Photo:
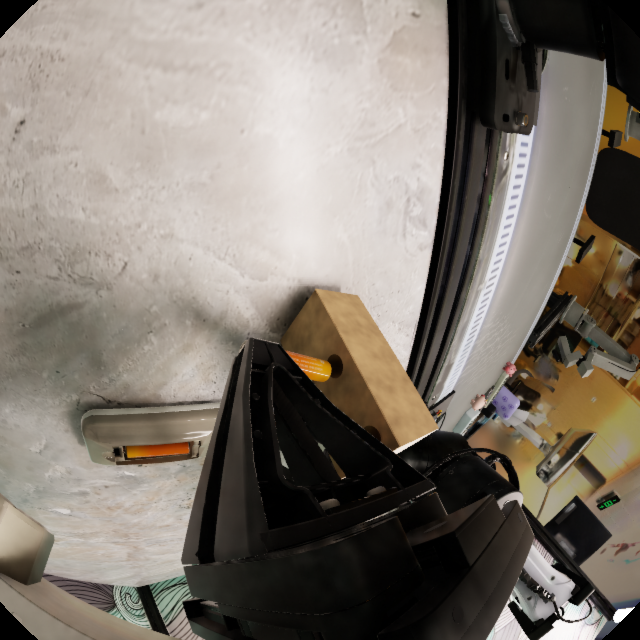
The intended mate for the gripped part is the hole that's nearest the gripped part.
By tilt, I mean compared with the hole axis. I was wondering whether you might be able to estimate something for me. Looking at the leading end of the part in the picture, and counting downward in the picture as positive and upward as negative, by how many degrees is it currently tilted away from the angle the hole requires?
+12.5°
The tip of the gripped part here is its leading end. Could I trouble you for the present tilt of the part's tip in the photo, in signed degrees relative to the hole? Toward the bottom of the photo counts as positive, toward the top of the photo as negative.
+12.5°
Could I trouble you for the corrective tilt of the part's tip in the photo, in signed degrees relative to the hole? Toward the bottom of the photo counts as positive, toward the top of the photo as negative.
-12.5°
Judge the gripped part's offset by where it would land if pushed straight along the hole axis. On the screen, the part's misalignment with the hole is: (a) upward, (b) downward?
(b) downward
